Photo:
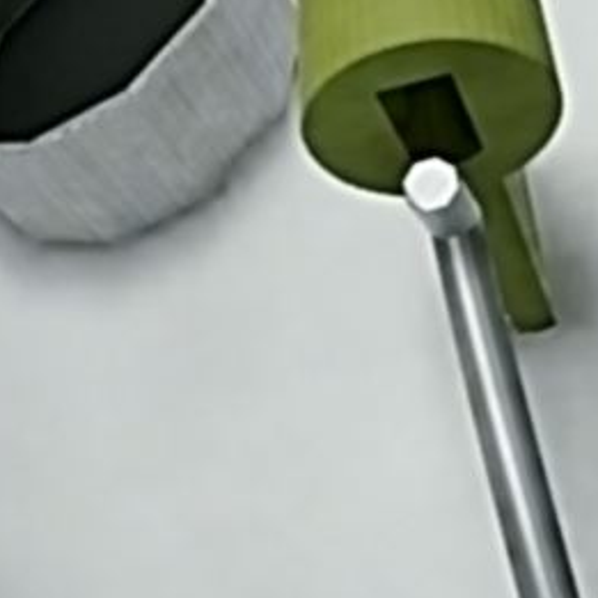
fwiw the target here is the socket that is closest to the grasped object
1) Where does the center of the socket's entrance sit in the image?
[433, 126]
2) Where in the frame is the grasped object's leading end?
[440, 184]
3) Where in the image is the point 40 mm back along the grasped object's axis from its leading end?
[510, 475]
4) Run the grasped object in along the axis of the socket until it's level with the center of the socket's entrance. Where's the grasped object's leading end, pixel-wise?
[431, 114]
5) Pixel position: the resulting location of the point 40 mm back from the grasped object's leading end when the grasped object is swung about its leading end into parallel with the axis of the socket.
[484, 469]
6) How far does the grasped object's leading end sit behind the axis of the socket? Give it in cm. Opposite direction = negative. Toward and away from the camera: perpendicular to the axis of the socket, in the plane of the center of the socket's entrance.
-0.29
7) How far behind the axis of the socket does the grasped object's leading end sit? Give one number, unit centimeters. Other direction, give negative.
-0.29
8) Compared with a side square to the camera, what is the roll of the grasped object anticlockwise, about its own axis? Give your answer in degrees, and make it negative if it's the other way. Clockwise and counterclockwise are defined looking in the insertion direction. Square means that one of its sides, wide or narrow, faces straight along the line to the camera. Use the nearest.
+8
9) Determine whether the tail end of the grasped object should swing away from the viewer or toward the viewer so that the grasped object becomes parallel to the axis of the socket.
Toward
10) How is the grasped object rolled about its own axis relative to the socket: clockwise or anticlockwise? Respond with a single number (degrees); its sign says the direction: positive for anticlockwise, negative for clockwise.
-1
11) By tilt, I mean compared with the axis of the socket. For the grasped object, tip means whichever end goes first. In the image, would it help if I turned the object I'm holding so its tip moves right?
Yes
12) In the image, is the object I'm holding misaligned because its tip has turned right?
No
